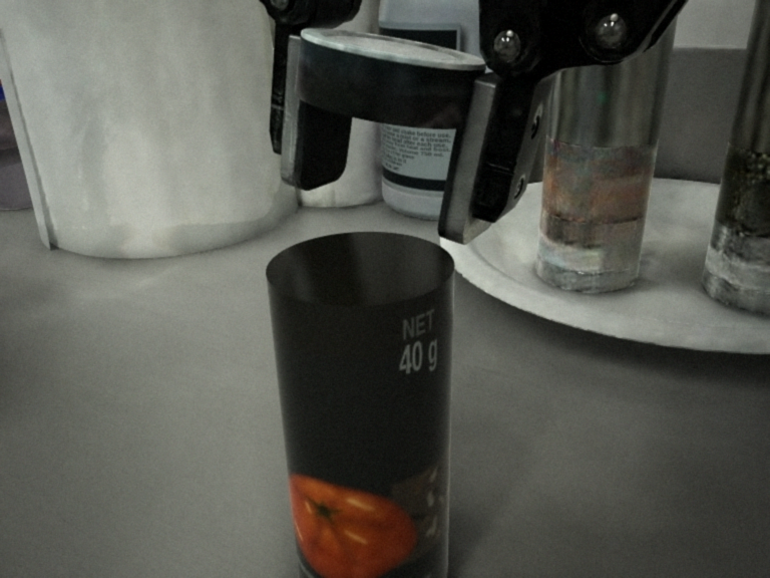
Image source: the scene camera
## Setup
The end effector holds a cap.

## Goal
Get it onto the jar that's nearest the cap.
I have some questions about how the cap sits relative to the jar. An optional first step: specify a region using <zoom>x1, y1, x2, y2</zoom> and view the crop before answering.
<zoom>140, 0, 570, 430</zoom>
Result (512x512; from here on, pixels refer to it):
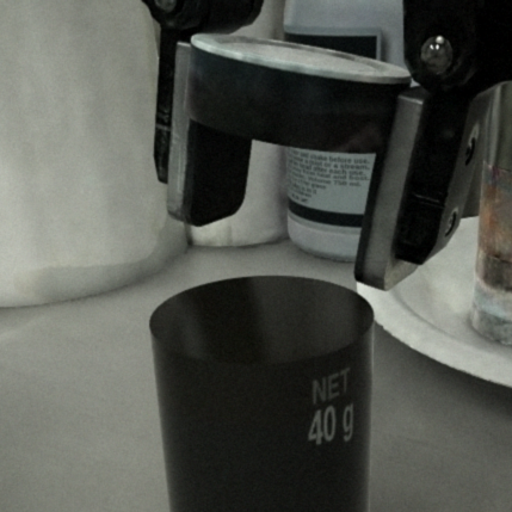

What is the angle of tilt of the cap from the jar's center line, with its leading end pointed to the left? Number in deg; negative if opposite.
10

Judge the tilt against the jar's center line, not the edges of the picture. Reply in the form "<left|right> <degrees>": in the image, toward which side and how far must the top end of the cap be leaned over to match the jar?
left 10

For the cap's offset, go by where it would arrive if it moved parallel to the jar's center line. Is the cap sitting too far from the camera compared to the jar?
Yes
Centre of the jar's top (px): (262, 313)
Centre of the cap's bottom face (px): (291, 125)
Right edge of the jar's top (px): (374, 310)
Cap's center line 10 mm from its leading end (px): (300, 70)
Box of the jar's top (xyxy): [150, 274, 374, 364]
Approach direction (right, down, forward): [0.02, 0.90, 0.43]
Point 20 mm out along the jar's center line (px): (257, 205)
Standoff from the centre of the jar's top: 2.94 cm
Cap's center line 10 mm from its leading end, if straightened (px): (290, 69)
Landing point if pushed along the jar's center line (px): (294, 273)
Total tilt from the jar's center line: 10°
